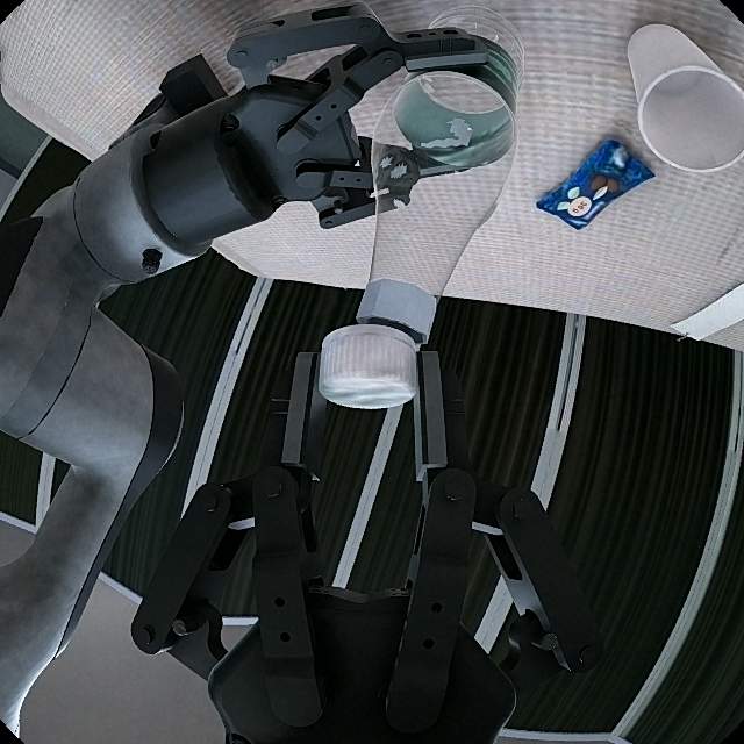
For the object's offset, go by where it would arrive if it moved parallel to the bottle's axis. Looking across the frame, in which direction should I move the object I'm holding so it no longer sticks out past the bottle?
To the right.
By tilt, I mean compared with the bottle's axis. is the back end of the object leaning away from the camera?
no
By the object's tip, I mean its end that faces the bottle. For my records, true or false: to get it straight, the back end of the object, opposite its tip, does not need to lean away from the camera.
False
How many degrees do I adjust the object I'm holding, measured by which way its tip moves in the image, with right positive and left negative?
14°
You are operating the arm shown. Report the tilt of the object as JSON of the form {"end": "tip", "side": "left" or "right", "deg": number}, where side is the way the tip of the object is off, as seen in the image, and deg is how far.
{"end": "tip", "side": "left", "deg": 14}
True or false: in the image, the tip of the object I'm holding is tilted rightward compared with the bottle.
False
